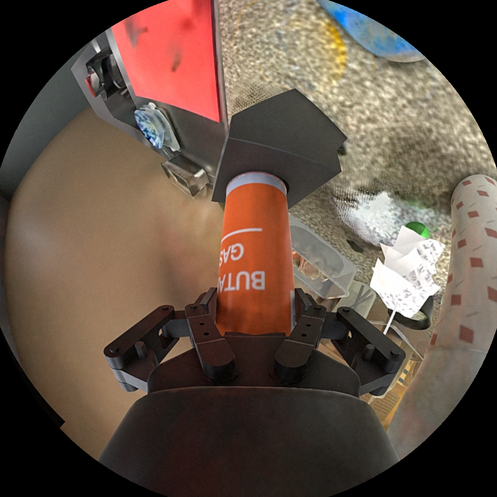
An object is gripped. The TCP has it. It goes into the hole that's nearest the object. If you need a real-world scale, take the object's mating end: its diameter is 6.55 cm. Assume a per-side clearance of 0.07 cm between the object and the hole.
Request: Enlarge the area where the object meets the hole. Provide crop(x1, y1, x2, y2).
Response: crop(130, 120, 390, 380)
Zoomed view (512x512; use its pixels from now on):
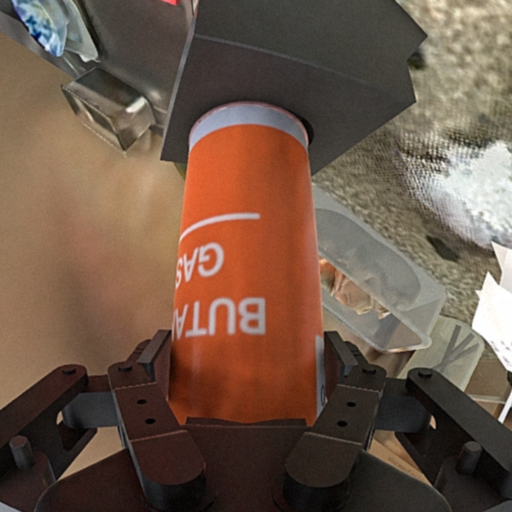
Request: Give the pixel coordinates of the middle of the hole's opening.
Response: (255, 136)
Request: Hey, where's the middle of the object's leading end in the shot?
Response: (248, 143)
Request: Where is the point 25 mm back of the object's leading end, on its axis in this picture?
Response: (248, 179)
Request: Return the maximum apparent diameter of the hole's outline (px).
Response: 116 px
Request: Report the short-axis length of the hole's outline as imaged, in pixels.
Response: 57 px
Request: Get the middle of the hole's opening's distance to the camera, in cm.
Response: 20.7 cm
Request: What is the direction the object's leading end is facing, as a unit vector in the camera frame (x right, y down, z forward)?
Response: [0.02, -0.91, 0.41]
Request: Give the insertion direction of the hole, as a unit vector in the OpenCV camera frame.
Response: [0.04, -0.98, 0.18]
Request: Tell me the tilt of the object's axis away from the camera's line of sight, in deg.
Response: 48 degrees
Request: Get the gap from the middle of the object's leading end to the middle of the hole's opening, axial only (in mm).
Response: 7.6 mm
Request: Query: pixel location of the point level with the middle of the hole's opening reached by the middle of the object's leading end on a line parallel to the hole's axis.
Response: (248, 131)
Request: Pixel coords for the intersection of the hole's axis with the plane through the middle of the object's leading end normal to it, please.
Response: (255, 147)
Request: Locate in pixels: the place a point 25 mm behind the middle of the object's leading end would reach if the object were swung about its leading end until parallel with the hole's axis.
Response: (247, 185)
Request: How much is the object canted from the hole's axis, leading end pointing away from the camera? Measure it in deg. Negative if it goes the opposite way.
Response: 14
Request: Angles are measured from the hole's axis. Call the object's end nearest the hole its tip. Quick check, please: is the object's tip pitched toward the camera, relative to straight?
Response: No
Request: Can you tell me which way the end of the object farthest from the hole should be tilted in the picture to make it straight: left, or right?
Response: Left
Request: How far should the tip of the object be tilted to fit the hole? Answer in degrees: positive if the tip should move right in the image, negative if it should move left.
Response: +2°
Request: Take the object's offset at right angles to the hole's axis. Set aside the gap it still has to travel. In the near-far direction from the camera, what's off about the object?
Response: It's too near the camera.
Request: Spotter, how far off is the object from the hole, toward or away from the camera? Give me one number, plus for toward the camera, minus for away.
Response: +5.0 mm
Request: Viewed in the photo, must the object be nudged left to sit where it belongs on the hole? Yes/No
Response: No
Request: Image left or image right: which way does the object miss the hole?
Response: Image left
